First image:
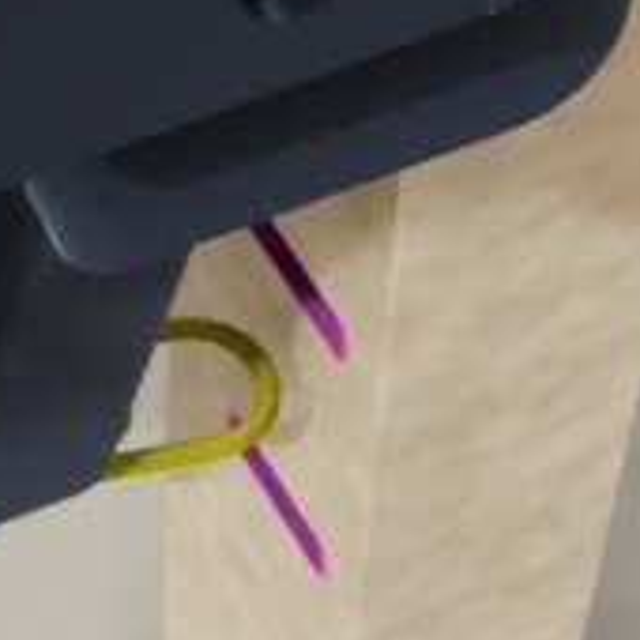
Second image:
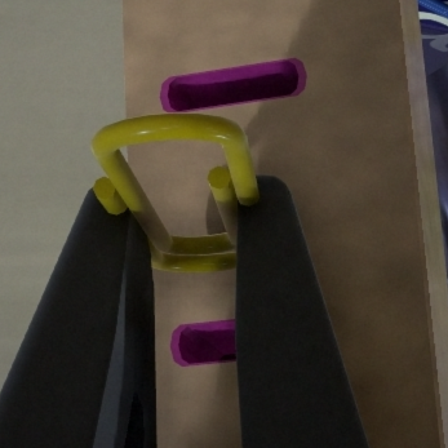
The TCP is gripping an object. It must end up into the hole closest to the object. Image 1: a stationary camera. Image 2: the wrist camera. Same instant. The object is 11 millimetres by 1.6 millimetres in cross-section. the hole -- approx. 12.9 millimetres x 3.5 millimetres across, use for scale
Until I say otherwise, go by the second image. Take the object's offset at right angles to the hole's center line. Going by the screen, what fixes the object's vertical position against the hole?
Bring it lower

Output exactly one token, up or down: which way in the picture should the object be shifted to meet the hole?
down

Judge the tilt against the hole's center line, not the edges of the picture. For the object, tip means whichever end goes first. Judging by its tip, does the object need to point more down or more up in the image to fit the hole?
down

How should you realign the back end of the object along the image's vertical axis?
Tilt it up

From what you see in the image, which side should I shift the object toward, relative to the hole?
The right

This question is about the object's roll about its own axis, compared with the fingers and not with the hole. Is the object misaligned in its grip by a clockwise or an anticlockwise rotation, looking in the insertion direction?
Anticlockwise

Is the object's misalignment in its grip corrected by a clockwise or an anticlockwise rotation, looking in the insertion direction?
Clockwise

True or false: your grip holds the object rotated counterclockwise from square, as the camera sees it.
True

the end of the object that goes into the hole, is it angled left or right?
left

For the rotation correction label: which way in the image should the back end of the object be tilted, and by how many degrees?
Left, 10°

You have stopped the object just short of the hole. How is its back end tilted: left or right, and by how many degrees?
Right, 10°
